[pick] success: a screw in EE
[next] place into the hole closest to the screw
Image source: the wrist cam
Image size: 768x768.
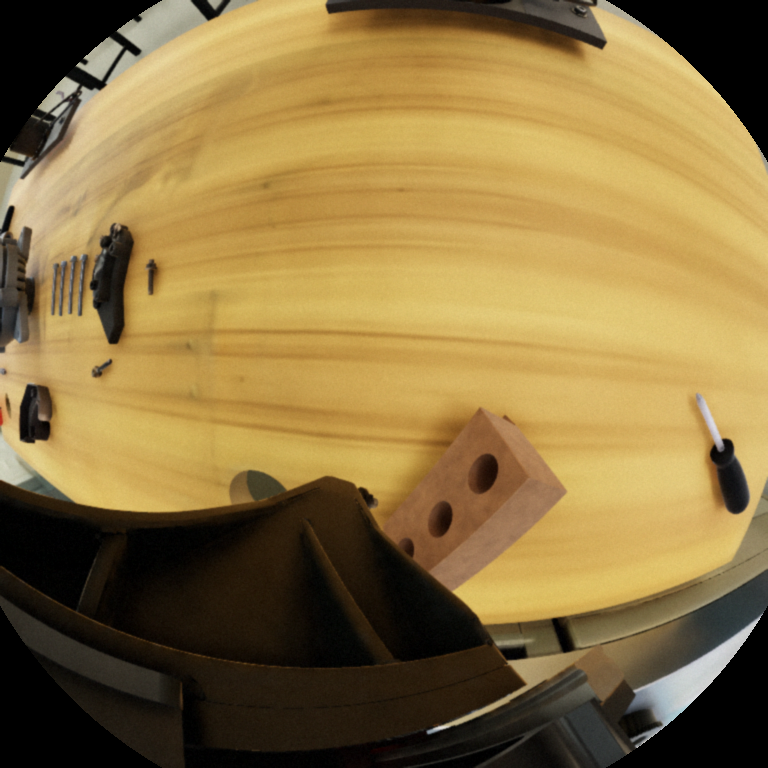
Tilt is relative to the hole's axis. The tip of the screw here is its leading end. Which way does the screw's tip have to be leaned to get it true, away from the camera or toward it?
Toward
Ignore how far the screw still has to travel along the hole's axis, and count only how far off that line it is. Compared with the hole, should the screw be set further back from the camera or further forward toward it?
Further forward
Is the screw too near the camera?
No
